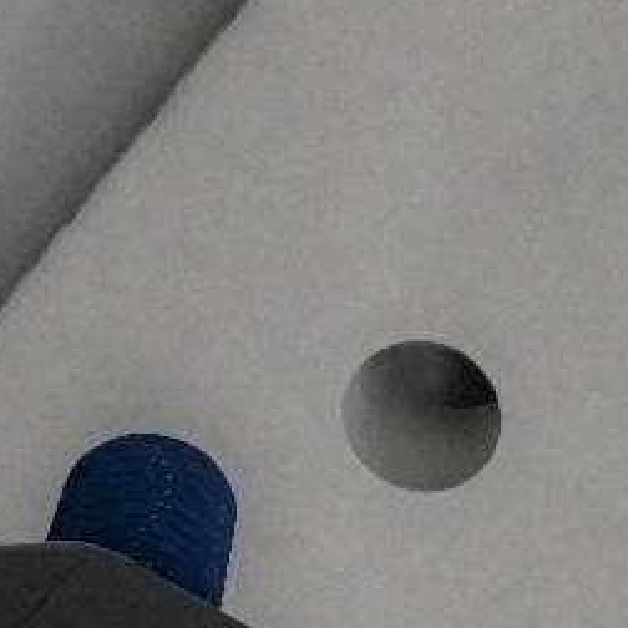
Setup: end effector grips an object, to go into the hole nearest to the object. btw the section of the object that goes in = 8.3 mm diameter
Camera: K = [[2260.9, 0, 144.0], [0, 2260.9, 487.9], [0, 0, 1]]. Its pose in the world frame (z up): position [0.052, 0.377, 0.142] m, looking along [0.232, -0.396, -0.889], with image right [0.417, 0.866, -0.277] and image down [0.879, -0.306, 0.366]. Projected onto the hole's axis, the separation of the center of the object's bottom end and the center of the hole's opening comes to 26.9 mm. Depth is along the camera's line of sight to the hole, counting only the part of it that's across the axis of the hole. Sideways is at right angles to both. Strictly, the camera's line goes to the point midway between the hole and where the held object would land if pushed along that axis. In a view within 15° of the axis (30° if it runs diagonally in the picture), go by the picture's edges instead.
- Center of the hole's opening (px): (420, 417)
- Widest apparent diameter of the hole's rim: 158 px
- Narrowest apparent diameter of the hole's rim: 146 px
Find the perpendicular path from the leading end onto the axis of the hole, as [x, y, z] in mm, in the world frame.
[7.6, 5.7, 0.0]
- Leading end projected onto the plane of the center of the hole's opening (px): (278, 332)
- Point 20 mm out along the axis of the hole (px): (351, 555)
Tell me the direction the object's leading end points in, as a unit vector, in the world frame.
[-0.16, -0.09, -0.98]
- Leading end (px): (149, 507)
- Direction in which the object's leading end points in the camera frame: [0.13, -0.47, 0.87]
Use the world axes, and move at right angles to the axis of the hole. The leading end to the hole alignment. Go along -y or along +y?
+y
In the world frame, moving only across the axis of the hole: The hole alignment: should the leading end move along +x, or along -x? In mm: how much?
7.6 mm +x
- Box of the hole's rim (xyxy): [343, 343, 498, 491]
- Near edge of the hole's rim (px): (460, 354)
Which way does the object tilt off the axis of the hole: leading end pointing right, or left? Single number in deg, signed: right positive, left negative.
-11
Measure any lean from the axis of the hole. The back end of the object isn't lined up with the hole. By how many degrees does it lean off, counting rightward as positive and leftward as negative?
+11°
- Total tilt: 11°
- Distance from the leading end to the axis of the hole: 9.5 mm
